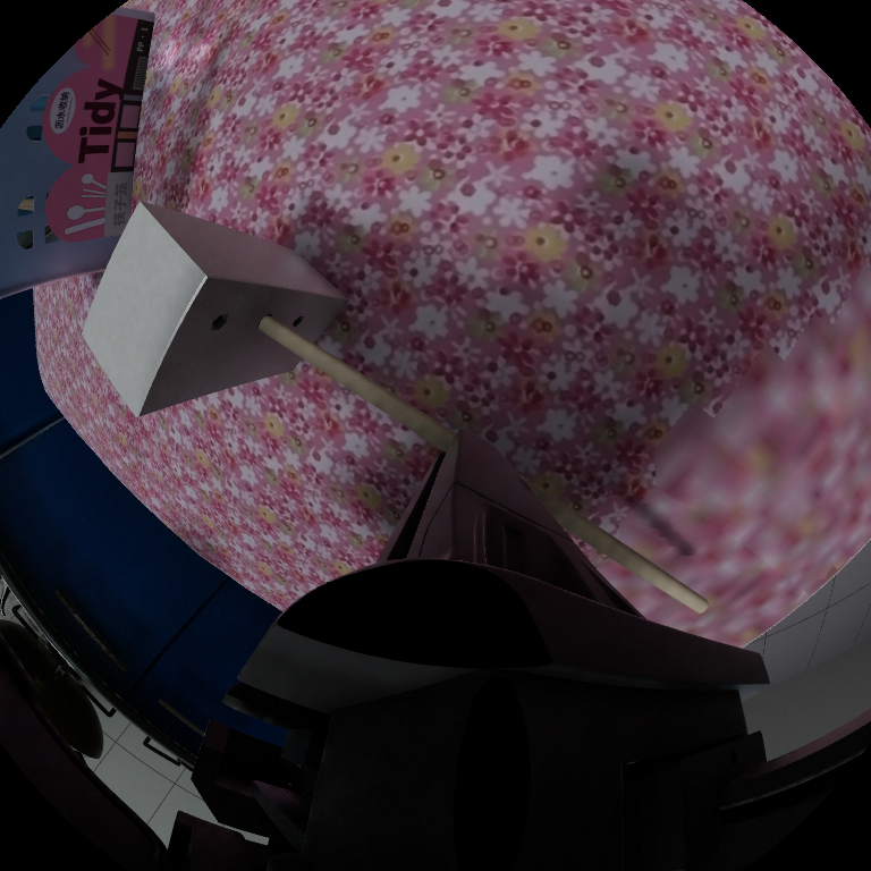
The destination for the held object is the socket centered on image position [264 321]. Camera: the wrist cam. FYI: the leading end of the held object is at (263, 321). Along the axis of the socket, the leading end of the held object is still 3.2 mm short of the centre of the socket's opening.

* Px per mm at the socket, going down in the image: 3.6
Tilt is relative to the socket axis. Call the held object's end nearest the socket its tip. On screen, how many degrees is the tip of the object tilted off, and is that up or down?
11.2°, down
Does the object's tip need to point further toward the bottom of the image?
No
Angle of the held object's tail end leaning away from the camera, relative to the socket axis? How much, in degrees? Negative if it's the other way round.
1.3
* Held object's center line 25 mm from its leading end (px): (339, 371)
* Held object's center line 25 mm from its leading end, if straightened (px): (327, 386)
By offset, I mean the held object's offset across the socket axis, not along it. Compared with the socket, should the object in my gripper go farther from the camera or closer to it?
It should go farther from the camera.
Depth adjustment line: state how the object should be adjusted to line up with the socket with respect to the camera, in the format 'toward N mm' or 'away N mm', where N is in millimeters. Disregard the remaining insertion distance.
away 7.5 mm
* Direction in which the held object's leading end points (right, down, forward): [-0.83, -0.54, -0.16]
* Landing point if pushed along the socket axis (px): (256, 314)
